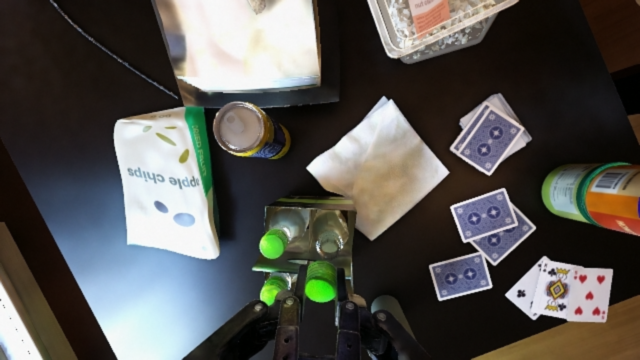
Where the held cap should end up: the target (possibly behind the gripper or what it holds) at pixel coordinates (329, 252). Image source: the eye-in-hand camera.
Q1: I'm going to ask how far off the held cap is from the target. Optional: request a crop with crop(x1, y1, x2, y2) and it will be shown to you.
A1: crop(270, 220, 370, 320)
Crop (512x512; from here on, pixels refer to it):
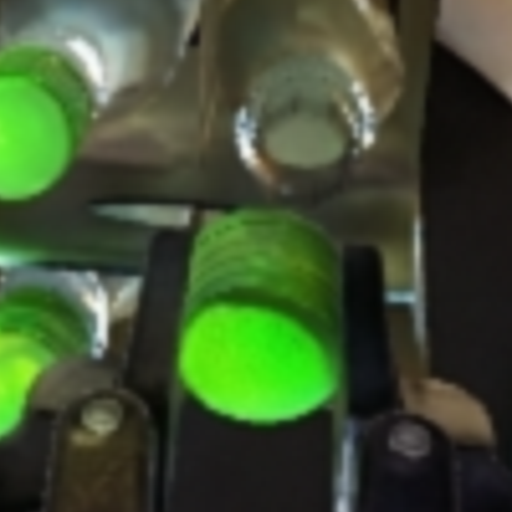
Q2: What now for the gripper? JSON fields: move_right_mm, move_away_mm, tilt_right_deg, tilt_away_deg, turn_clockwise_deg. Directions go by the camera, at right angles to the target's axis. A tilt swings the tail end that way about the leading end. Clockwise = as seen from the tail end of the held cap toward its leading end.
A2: {"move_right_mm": 5.4, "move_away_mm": -3.4, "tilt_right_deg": -2, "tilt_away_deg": -15, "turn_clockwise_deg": 0}
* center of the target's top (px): [304, 164]
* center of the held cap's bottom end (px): [264, 273]
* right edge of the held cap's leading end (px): [345, 279]
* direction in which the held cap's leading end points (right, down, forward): [0.04, -0.33, 0.94]
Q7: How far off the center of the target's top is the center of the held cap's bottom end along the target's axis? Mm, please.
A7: Can't tell exactly at this size: roughly 20 to 45 mm. A closer look would settle it.
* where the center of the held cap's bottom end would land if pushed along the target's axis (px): [274, 179]
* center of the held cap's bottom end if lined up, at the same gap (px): [299, 255]
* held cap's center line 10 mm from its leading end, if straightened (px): [261, 304]
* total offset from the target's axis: 6.4 mm
